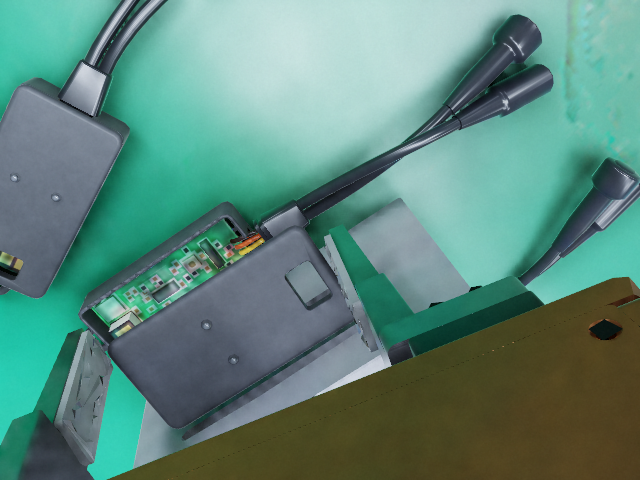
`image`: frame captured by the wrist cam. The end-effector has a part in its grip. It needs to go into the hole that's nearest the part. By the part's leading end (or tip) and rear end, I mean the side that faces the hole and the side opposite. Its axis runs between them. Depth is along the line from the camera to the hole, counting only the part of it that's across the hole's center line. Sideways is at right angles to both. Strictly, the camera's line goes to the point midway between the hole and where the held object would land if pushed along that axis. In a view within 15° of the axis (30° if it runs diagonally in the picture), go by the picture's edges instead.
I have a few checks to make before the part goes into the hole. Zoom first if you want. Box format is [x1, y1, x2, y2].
[110, 120, 470, 480]
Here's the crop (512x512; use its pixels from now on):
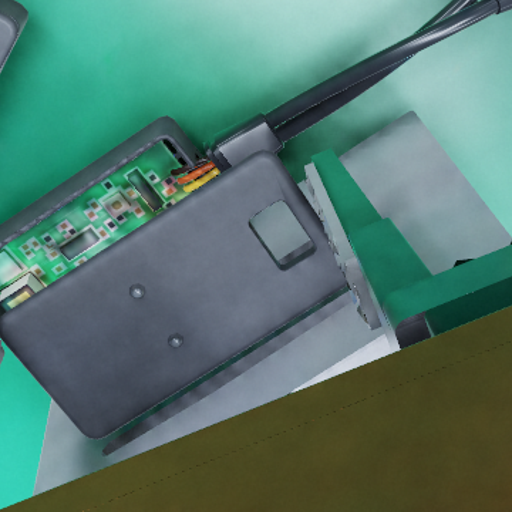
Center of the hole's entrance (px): (232, 372)
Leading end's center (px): (224, 362)
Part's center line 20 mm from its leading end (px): (170, 291)
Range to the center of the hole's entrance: 19.2 cm
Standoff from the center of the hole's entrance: 0.0027 m
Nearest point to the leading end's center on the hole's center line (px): (225, 363)
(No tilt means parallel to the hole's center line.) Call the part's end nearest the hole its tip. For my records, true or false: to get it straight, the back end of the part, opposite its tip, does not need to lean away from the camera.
True
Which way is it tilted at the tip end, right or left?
left
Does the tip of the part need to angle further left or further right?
Further right
